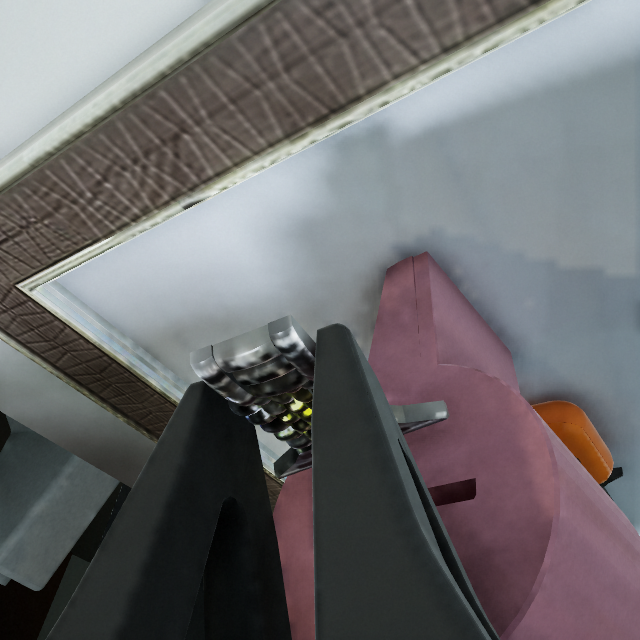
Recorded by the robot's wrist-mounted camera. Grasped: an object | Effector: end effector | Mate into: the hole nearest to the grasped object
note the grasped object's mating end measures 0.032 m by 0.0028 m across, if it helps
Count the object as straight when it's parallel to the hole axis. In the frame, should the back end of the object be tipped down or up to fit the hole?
up
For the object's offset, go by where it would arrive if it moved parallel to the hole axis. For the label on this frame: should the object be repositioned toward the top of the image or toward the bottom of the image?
Bottom
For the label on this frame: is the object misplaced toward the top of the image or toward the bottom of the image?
Top
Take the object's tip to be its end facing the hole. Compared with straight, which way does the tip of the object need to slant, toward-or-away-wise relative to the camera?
Toward the camera
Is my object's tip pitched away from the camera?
Yes.
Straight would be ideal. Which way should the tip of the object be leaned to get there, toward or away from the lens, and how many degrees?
Toward the lens, 17°
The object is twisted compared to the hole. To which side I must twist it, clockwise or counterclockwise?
Clockwise
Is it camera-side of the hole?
No.
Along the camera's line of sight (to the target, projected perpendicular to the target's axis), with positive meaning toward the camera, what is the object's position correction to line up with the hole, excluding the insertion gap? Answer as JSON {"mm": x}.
{"mm": 3}
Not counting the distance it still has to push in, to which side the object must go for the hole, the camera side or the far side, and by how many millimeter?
To the camera side, 3 mm.
